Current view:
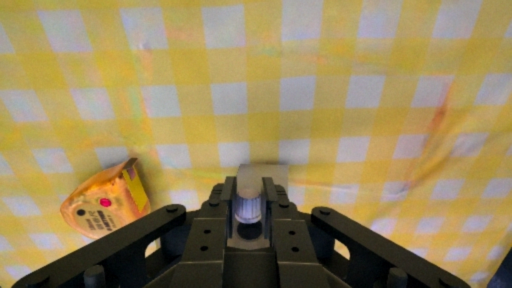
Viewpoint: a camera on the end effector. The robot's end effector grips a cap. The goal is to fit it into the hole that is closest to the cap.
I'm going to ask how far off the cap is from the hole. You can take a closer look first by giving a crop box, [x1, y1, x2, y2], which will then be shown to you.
[190, 170, 290, 270]
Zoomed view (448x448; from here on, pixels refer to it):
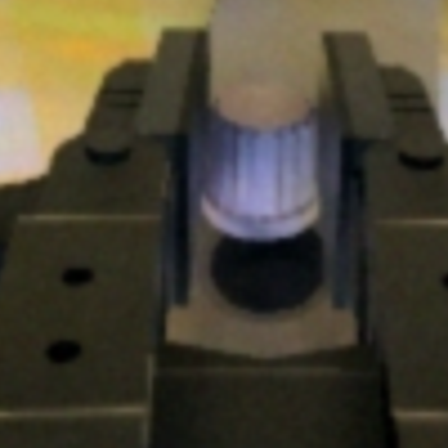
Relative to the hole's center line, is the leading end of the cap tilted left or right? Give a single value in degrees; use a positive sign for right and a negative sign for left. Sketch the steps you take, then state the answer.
Leading end at (261, 204)
10 mm back along its center line: (262, 144)
If it were straight, that would be at (256, 154)
The difference has a component of 6.9 px right
At about 6.95 px/mm, that's 6.9 / 6.95 = 1.0 mm
Its tail end leans asin(1.0 / 10) = 6° that way, so its leading end points left
Answer: -6
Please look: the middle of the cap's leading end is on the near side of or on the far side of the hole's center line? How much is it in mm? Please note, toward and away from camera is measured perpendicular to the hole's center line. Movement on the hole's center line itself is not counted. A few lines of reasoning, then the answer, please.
Leading end at (261, 204), hole at (269, 262)
Gap along the axis ≈ 9.2 mm
Pushed straight in, it lands at (265, 248)
Its miss has a component of 14.1 px to the far side
Scale that way ≈ 5.24 px/mm
Offset = 14.1 / 5.24 = 2.7 mm
Answer: 2.7 mm to the far side
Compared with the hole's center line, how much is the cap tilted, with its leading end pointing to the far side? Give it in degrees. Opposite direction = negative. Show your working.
If it were straight, the cap would be seen about 44° from end-on
It's seen about 57° from end-on
Its tail end leans 57 - 44 = 13° to the far side, so its leading end points to the near side
Answer: -13
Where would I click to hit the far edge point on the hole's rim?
(265, 216)
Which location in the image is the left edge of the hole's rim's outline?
(209, 268)
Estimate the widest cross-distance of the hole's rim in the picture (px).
120
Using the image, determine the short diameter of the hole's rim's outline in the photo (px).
95
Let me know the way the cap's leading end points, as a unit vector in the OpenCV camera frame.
[-0.03, 0.96, 0.28]
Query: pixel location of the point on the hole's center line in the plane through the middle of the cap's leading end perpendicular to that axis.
(265, 218)
